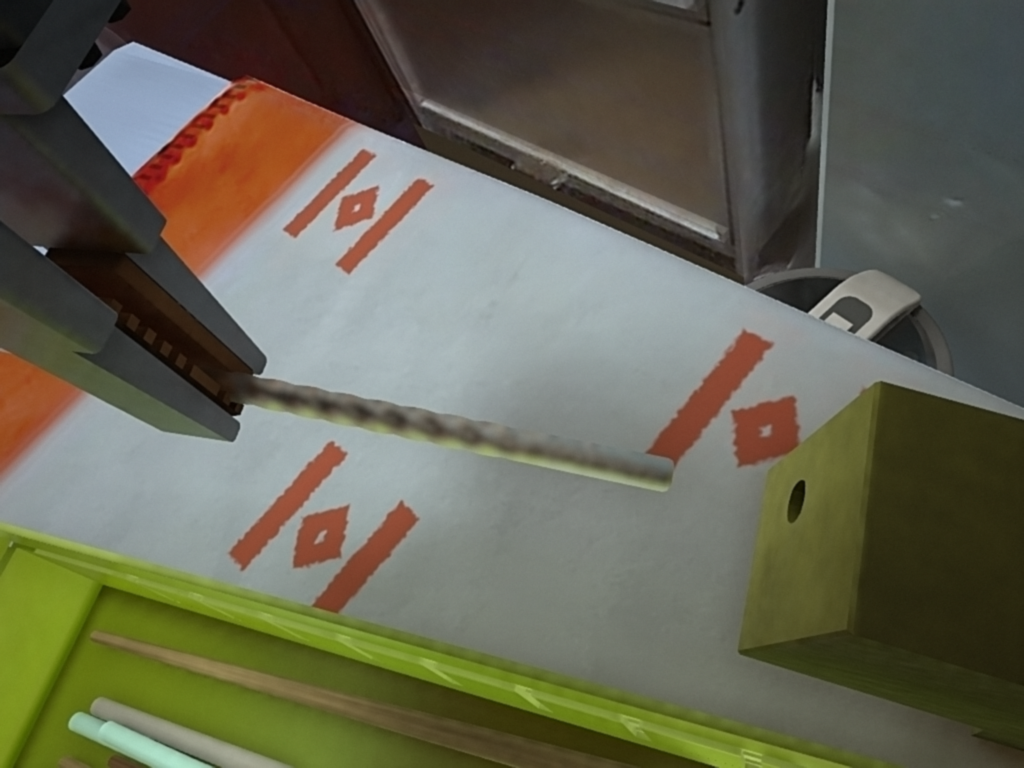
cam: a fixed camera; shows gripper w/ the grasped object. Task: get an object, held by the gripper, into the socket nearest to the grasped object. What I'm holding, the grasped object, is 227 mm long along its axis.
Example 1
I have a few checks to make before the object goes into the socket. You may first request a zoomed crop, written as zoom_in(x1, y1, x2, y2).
zoom_in(500, 320, 830, 650)
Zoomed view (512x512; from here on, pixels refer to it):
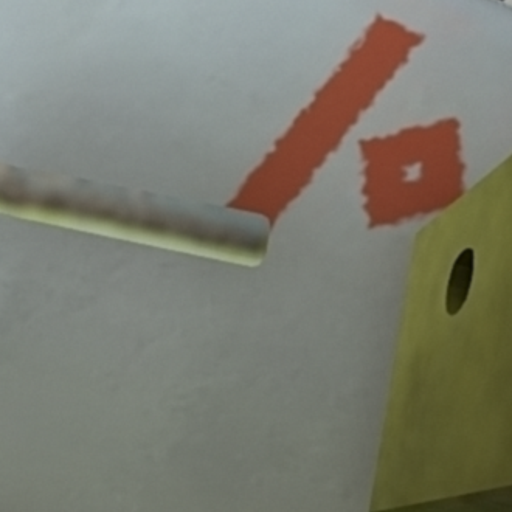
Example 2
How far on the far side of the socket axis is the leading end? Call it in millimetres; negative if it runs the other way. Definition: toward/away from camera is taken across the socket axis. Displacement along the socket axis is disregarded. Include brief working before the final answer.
Leading end at (266, 242), socket at (459, 280)
Gap along the axis ≈ 20.3 mm
Pushed straight in, it lands at (451, 296)
Its miss has a component of 4.4 px away from the camera
Scale that way ≈ 2.98 px/mm
Offset = 4.4 / 2.98 = 1.5 mm
=> 1.5
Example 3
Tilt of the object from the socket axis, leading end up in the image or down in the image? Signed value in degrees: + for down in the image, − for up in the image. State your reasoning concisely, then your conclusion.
Leading end at (266, 242)
20 mm back along its center line: (85, 204)
If it were straight, that would be at (88, 191)
The difference has a component of 14.3 px down in the image
At about 9.08 px/mm, that's 14.3 / 9.08 = 1.6 mm
Its tail end leans asin(1.6 / 20) = 5° that way, so its leading end points up in the image
=> -5
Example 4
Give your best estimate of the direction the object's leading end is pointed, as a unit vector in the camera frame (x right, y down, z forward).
[0.97, 0.19, -0.12]
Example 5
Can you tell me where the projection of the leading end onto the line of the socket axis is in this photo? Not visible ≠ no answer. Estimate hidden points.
(272, 227)
